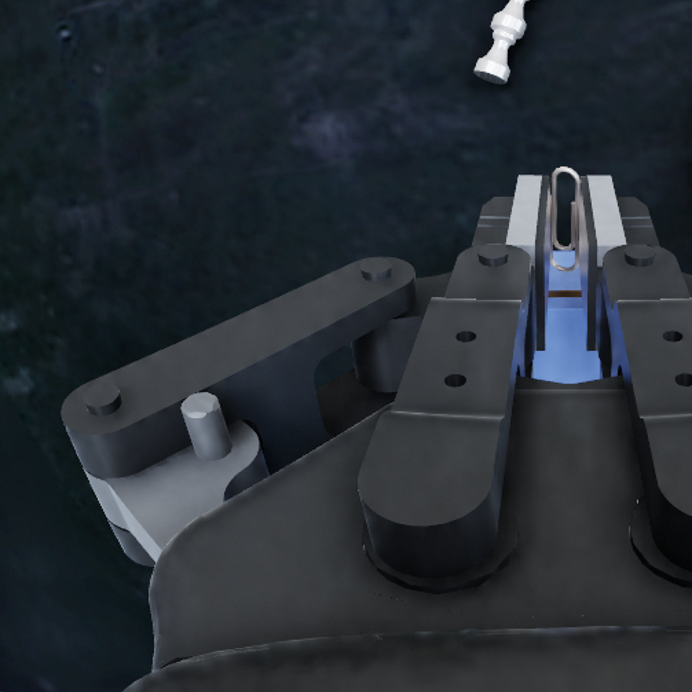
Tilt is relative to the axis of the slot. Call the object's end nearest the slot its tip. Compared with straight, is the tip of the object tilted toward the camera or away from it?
The tip is tilted 10° away from the camera.
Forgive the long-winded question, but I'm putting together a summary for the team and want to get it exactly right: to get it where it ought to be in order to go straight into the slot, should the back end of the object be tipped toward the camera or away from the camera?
Away
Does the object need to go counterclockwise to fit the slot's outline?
Yes
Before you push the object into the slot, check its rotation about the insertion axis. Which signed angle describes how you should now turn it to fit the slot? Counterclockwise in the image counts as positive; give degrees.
+21°
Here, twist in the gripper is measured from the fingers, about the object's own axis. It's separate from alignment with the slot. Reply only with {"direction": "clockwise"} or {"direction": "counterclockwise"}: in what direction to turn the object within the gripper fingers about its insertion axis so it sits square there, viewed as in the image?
{"direction": "counterclockwise"}
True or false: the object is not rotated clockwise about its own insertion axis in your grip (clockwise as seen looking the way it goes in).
False
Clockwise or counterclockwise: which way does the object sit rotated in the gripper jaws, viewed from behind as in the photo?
Clockwise
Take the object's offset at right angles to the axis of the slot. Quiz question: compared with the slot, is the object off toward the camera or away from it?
Toward it
